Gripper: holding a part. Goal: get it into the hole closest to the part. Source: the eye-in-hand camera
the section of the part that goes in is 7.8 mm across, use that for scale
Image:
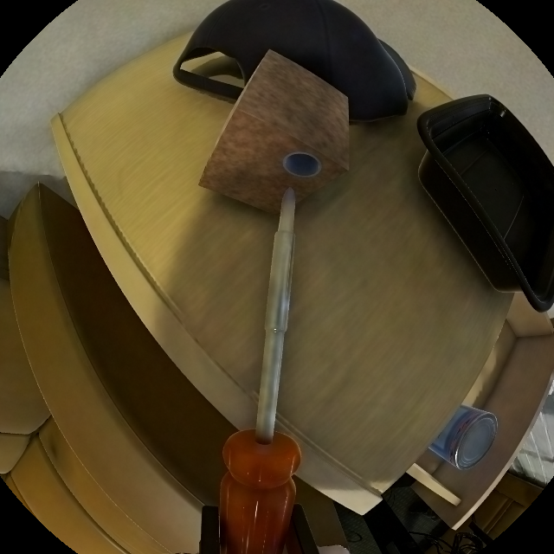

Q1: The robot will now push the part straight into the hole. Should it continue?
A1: Not yet. Tilt the part's rear end 4° left, pivoting on its leading end. Shift the part 3.3 mm right and 9.8 mm toward the camera. Then guide it straight in.

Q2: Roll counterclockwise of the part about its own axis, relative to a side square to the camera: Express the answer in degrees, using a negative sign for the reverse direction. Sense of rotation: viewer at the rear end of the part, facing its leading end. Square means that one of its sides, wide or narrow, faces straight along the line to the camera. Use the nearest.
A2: -14

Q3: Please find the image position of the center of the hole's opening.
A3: [302, 165]

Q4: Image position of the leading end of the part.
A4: [289, 187]

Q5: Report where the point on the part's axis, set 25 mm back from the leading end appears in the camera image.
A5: [284, 242]

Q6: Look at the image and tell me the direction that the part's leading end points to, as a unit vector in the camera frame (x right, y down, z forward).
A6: [0.10, -0.97, 0.22]

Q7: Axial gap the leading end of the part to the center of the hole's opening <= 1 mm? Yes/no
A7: no

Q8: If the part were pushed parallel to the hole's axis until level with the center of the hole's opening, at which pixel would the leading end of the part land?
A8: [291, 178]
